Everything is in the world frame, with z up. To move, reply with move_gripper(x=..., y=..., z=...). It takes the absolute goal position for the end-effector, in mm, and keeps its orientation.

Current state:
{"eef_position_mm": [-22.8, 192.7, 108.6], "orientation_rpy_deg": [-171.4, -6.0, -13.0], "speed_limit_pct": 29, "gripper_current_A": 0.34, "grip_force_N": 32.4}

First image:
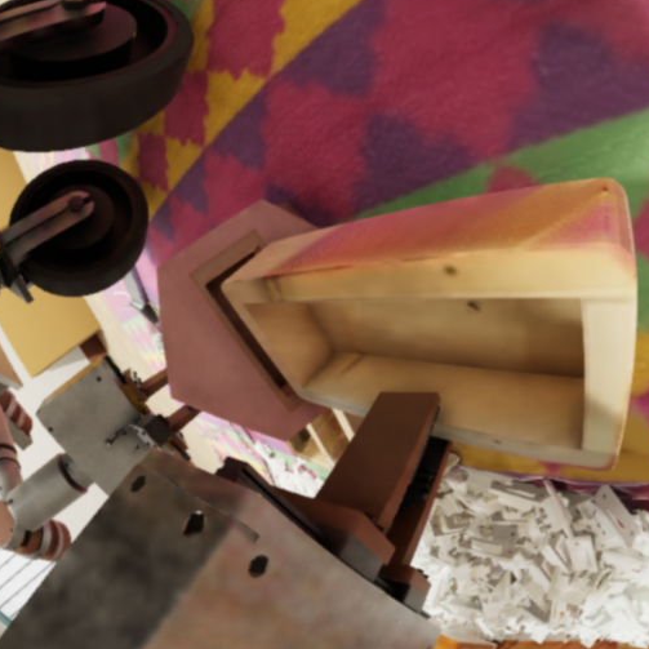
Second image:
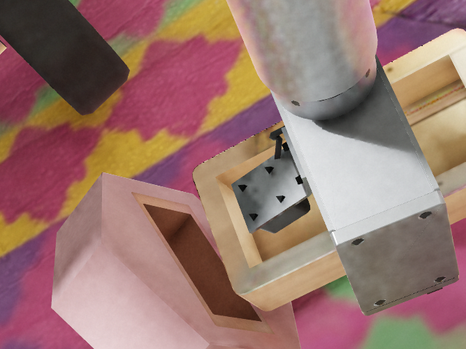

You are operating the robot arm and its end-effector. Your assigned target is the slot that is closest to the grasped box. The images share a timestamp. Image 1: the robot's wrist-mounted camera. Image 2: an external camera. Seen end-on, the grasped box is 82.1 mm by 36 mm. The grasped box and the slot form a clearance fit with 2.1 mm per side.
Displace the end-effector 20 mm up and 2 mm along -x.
move_gripper(x=-24.8, y=192.7, z=128.6)
